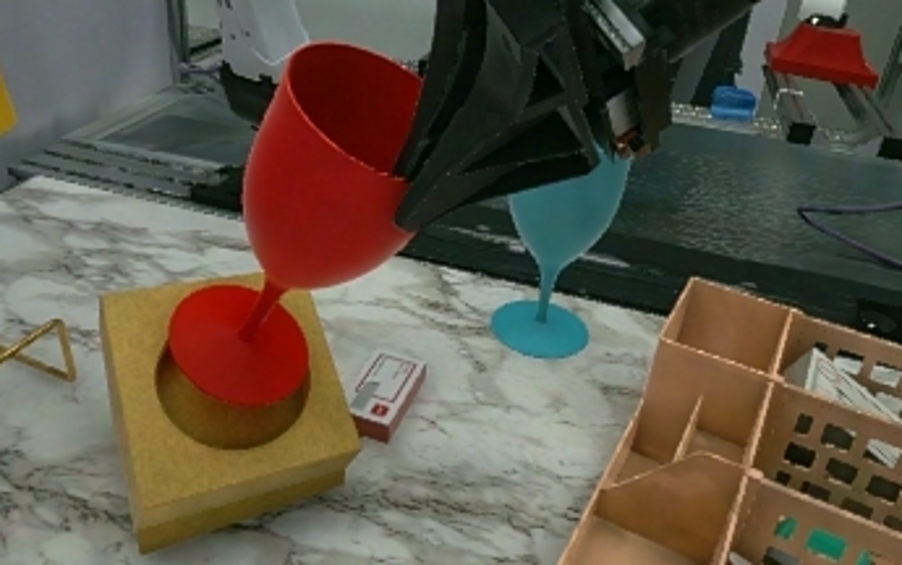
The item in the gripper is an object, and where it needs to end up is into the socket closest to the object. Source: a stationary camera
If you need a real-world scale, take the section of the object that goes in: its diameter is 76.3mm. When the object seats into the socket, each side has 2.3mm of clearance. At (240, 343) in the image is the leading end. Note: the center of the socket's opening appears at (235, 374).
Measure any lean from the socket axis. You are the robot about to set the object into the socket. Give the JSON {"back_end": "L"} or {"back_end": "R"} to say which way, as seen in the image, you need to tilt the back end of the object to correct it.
{"back_end": "L"}
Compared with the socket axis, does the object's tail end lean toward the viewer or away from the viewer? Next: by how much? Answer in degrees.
12 deg away
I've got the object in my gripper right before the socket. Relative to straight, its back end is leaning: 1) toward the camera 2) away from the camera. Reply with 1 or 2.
2
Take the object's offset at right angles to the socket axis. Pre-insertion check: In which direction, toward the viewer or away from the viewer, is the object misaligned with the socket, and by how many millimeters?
Away from the viewer, 13 mm
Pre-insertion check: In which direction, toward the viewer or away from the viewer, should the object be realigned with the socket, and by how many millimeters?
Toward the viewer, 13 mm
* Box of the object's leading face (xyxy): [167, 285, 308, 407]
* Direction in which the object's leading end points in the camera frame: [-0.49, 0.66, 0.57]
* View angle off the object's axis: 40 deg
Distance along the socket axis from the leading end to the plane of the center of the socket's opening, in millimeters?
Hard to tell from this far: about 0 to 25 mm. A closer look would help.
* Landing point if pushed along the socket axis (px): (237, 352)
